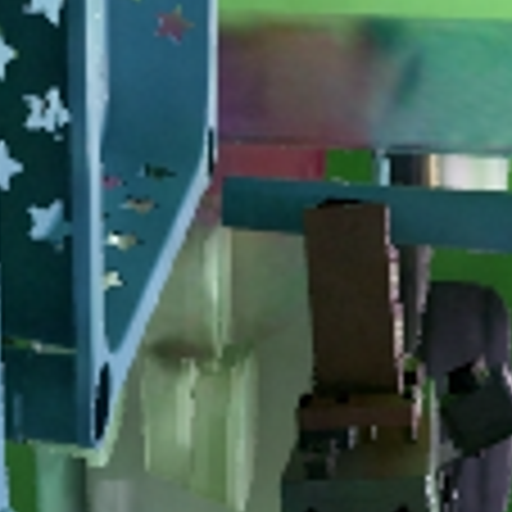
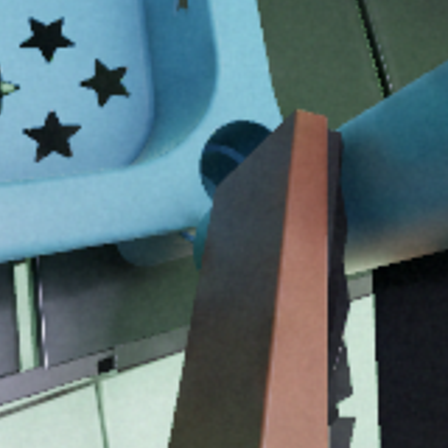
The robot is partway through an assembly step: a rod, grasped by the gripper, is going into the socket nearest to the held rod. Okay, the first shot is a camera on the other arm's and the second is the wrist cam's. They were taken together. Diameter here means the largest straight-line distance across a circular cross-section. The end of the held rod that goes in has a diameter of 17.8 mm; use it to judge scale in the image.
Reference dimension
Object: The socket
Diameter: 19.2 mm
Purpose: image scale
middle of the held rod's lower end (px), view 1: (221, 201)
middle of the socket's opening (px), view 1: (210, 151)
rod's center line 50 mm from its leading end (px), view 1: (371, 212)
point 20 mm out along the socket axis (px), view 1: (270, 155)
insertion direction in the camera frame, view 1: [-0.98, -0.07, 0.16]
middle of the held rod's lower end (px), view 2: (237, 248)
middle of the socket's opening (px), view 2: (247, 167)
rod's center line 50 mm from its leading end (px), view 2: (387, 183)
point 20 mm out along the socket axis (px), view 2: (291, 139)
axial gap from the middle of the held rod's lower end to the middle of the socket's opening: 4.8 mm
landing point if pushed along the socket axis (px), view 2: (227, 252)
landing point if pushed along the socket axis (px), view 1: (207, 200)
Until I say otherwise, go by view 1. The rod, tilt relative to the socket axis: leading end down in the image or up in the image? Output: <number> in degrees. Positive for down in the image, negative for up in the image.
0
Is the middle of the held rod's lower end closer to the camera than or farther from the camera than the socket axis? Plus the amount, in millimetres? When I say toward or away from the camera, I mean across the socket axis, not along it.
closer, 0.3 mm
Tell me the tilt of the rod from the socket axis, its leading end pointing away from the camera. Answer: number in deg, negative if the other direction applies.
-1
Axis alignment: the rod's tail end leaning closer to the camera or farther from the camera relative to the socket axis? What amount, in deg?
farther, 1 degree
